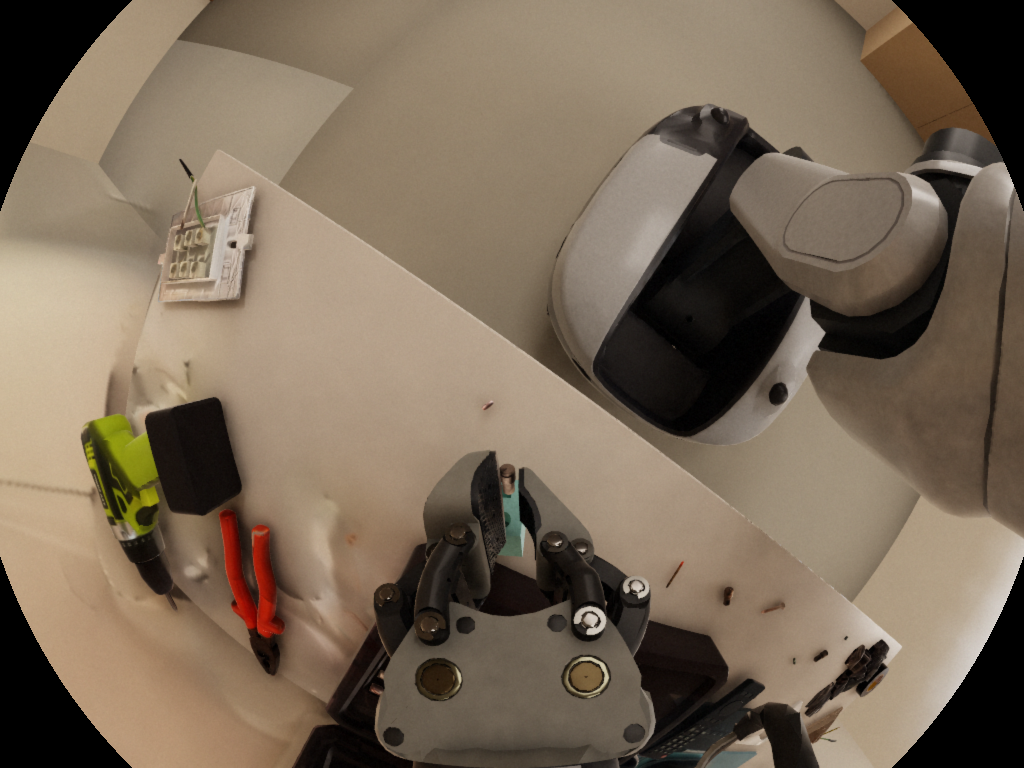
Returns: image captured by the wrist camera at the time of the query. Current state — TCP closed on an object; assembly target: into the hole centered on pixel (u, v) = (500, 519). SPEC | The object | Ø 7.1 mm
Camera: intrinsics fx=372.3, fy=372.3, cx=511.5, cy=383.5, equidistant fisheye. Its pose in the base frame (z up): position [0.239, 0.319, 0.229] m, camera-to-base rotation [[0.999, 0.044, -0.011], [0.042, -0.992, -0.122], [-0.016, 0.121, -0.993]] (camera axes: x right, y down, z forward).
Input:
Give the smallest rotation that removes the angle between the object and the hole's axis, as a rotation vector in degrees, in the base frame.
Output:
[2, 0, 1]
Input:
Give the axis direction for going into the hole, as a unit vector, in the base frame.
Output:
[0.09, -0.86, -0.49]
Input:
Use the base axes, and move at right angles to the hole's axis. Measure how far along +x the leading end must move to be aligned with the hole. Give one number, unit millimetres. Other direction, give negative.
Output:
-6
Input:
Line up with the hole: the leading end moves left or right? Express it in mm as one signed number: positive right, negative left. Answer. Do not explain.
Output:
-6
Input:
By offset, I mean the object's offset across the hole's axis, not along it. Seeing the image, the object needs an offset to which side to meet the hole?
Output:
The left
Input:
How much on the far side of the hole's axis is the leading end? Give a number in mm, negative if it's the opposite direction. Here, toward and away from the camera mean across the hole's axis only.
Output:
2
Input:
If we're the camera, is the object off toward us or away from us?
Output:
away from us
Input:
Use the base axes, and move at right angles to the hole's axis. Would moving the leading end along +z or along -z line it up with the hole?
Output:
+z
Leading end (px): (508, 490)
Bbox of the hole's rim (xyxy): [489, 511, 510, 528]
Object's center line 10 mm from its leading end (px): (507, 477)
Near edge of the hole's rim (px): (501, 528)
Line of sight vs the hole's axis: 33 degrees
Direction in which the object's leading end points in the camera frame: [0.05, 0.82, 0.57]
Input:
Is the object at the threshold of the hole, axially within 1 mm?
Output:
No
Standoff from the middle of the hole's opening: 21 mm
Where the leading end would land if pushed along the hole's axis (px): (511, 515)
